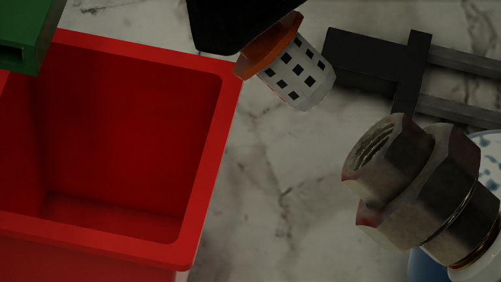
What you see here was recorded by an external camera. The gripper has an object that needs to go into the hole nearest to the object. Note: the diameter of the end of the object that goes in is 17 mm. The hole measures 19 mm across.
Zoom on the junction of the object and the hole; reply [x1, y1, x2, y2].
[190, 0, 440, 250]
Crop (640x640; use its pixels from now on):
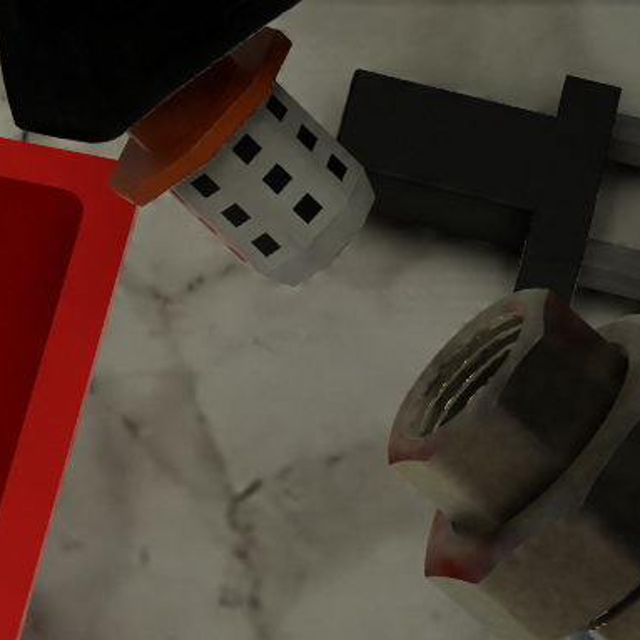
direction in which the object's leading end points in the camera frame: [0.70, 0.66, 0.28]
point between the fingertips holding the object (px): (165, 94)
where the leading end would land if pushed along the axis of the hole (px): (466, 362)
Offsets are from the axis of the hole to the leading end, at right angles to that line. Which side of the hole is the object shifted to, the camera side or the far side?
The far side, 1.2 mm.
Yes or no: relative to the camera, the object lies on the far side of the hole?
Yes
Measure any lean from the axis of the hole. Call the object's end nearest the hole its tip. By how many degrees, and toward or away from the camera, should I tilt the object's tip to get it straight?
2 degrees, toward the camera.
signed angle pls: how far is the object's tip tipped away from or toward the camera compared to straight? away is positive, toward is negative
+2°
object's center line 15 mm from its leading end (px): (239, 153)
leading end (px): (328, 240)
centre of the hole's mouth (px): (462, 371)
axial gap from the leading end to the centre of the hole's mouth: 22.3 mm
